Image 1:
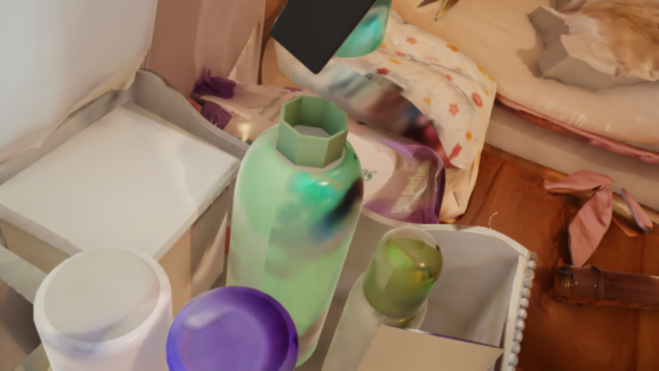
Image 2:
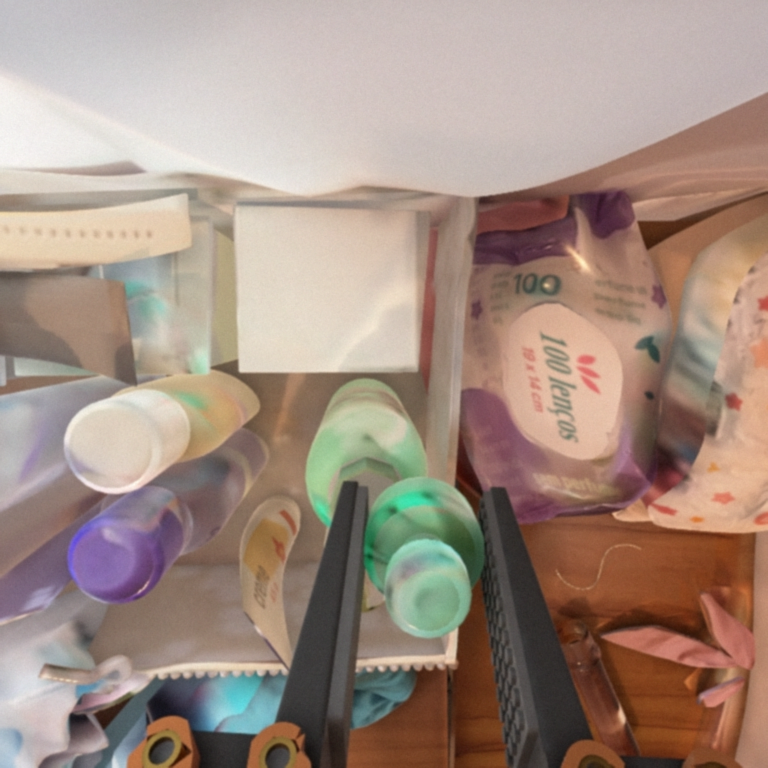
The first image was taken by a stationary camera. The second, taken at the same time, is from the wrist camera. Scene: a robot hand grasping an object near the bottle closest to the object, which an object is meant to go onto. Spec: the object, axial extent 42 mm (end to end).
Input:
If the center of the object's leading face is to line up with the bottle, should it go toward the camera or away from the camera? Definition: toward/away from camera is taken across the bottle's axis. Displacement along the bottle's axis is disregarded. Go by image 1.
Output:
Toward
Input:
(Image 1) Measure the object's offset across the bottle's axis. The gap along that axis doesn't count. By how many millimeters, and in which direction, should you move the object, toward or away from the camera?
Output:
15.6 mm toward the camera
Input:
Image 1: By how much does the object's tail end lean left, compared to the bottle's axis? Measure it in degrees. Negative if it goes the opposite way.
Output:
+4
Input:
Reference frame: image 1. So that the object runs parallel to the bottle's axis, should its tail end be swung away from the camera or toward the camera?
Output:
Away
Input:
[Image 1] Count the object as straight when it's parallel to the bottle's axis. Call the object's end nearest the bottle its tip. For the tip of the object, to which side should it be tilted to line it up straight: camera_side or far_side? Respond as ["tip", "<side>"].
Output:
["tip", "camera_side"]
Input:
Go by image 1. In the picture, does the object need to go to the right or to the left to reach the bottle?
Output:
It needs to go to the left.
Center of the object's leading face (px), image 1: (339,31)
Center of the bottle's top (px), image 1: (314,116)
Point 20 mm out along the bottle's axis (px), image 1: (323,72)
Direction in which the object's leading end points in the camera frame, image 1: [-0.10, 0.67, 0.74]
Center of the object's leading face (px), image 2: (421,530)
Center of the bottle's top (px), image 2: (368,504)
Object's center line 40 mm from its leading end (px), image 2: (428,596)
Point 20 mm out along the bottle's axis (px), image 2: (369,527)
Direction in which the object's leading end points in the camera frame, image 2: [0.04, -0.07, 1.00]
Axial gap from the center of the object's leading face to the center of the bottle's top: 28.8 mm
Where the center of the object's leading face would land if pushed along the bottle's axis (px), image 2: (411,497)
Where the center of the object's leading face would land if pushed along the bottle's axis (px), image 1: (325,95)
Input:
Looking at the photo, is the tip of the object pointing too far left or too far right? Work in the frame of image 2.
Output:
It's pointing too far right.
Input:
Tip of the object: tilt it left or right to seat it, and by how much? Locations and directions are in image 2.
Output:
Left by 4°
